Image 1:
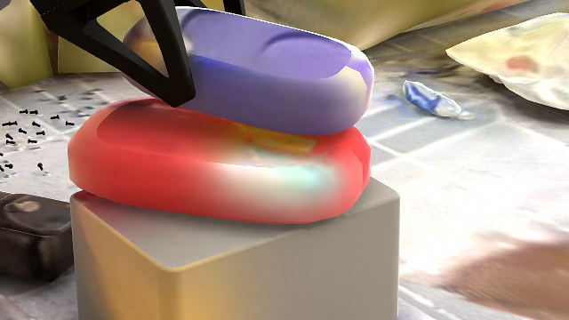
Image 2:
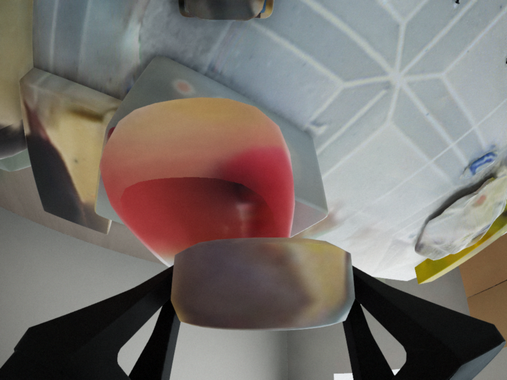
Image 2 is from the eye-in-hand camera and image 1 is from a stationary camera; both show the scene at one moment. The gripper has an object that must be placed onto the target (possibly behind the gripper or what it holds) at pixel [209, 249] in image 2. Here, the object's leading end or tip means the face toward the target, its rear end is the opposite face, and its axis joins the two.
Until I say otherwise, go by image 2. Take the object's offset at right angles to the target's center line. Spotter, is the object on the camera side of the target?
No
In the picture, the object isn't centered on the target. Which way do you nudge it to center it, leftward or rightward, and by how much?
Leftward, 27.8 mm
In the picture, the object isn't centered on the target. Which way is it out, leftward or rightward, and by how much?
Rightward, 27.8 mm
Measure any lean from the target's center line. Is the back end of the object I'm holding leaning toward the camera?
No.
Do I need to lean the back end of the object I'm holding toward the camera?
Yes.
